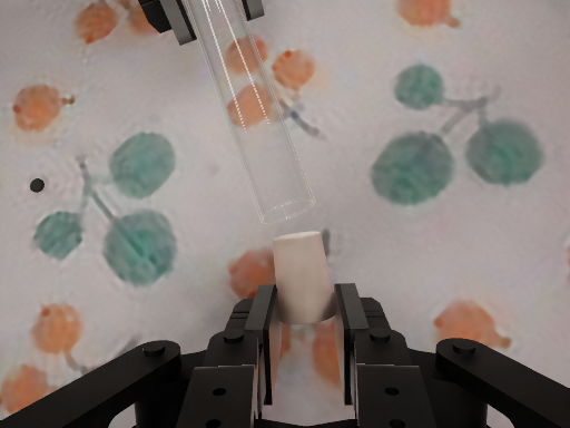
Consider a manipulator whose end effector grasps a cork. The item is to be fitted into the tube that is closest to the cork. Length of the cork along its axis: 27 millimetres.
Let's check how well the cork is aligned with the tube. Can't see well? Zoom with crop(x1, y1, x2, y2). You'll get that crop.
crop(210, 180, 370, 340)
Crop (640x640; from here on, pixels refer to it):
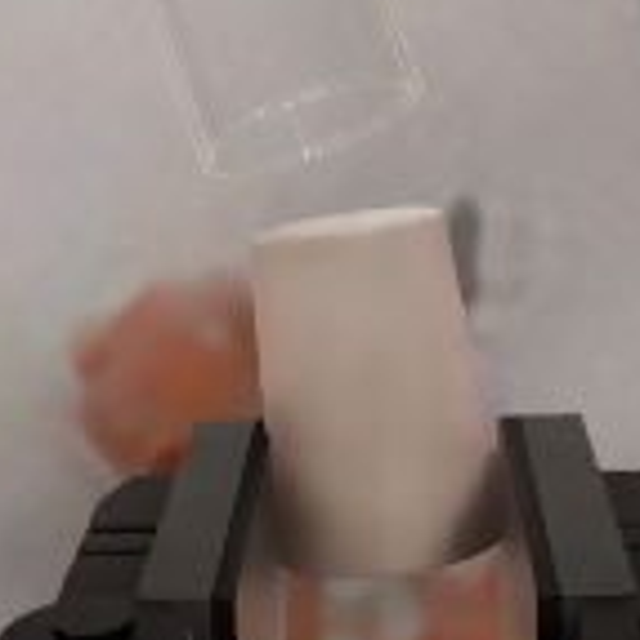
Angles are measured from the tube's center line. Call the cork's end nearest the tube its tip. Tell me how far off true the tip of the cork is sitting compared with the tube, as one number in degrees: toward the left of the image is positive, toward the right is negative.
-11°
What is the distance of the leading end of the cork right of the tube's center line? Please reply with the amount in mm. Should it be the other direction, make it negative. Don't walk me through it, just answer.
-0.1
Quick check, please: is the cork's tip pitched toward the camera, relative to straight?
Yes
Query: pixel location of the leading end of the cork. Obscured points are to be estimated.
(345, 222)
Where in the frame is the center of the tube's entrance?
(313, 130)
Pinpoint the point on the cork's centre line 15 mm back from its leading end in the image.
(372, 402)
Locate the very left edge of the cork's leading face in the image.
(246, 237)
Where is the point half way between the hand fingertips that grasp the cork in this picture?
(391, 559)
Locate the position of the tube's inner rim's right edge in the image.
(411, 95)
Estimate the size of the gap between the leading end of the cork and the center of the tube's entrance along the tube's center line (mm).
8.3
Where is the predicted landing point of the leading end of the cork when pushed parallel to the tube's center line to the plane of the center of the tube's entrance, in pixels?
(311, 129)
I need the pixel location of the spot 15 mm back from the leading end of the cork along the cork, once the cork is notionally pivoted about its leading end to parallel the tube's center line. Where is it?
(408, 396)
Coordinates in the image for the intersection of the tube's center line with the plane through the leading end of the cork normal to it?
(346, 223)
